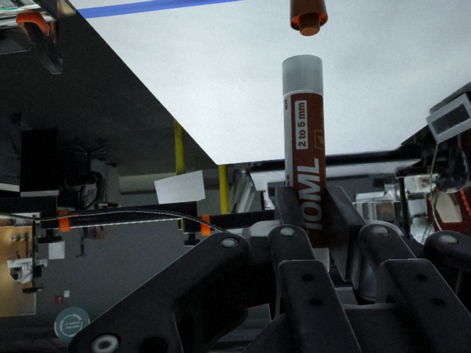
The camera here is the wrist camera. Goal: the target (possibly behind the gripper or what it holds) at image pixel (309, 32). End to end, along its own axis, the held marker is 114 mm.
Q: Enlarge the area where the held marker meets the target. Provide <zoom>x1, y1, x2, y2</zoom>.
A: <zoom>180, 0, 380, 200</zoom>
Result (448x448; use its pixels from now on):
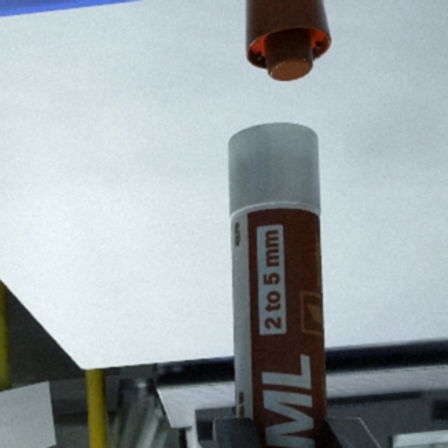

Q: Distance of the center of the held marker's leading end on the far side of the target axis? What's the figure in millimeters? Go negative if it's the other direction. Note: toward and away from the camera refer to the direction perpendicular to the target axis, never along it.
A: -20

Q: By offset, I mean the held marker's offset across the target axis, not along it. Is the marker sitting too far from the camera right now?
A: No

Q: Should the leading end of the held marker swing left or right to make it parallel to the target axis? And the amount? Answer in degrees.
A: 4° left

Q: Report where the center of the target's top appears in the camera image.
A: x=290, y=71

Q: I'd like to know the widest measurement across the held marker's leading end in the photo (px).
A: 91

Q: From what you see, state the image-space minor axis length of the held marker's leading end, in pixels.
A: 36

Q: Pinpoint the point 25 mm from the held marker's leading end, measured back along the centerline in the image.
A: x=276, y=262

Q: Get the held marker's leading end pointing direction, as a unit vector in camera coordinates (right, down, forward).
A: [-0.01, -0.99, 0.13]

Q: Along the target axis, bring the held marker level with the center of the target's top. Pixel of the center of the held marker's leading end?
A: x=261, y=30

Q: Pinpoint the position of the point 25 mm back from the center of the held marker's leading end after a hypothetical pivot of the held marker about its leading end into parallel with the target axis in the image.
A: x=284, y=262
